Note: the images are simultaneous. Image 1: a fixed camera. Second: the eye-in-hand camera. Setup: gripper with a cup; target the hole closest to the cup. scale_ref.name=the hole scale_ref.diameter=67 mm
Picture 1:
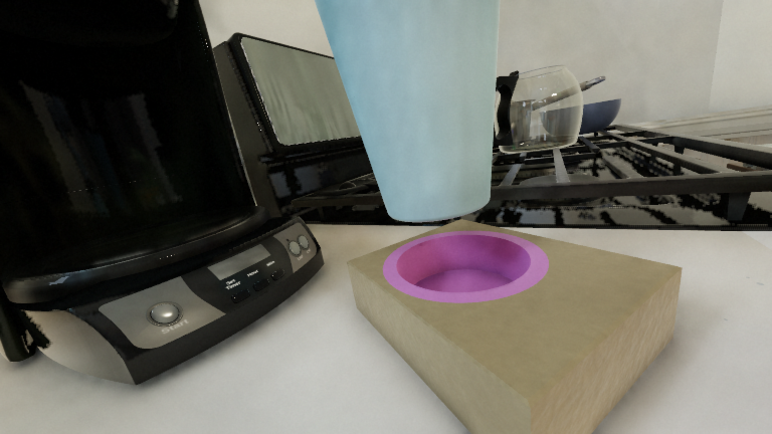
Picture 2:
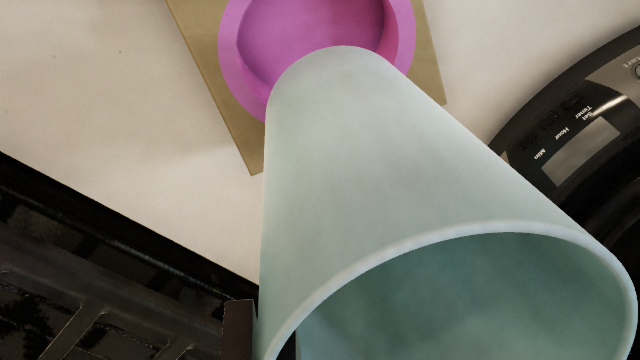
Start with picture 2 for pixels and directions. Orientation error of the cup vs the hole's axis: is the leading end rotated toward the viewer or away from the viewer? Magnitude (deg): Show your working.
If it were straight, the cup would be seen about 30° from end-on
It's seen about 31° from end-on
Its back end leans 31 - 30 = 1° away from the viewer, so its leading end points toward the viewer
=> Toward, 1°
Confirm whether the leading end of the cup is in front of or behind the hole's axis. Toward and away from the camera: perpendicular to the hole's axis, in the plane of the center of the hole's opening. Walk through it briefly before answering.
Picture 2: leading end at (335, 110), hole at (318, 47)
Picture 1: leading end at (437, 206), hole at (459, 257)
Let g be the gap along the axis, d the offset away from picture 2's camera, and s the offset to the right in picture 2
s ≈ -2.8 mm
In picture 2 it looks 24.9 mm out along the axis: 0.41 g + 0.91 d + 0.01 s = 24.9
In picture 1 it looks 28.6 mm out along the axis: 0.9 g + 0.31 d - 0.29 s = 28.6
Solving: g = 25.4 mm, d = 16.0 mm
=> Behind
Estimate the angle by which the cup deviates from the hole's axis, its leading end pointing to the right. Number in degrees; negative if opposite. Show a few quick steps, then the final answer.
Leading end at (335, 110)
50 mm back along its center line: (367, 182)
If it were straight, that would be at (363, 182)
The difference has a component of 3.5 px to the right
At about 3.06 px/mm, that's 3.5 / 3.06 = 1.1 mm
Its back end leans asin(1.1 / 50) = 1° that way, so its leading end points to the left
=> -1
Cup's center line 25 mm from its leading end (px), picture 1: (430, 162)
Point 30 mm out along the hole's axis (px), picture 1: (453, 202)
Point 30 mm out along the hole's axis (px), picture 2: (331, 78)
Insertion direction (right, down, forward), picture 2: [-0.16, -0.56, 0.82]
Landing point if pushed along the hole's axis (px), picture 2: (325, 82)
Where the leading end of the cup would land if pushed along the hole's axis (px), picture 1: (442, 248)
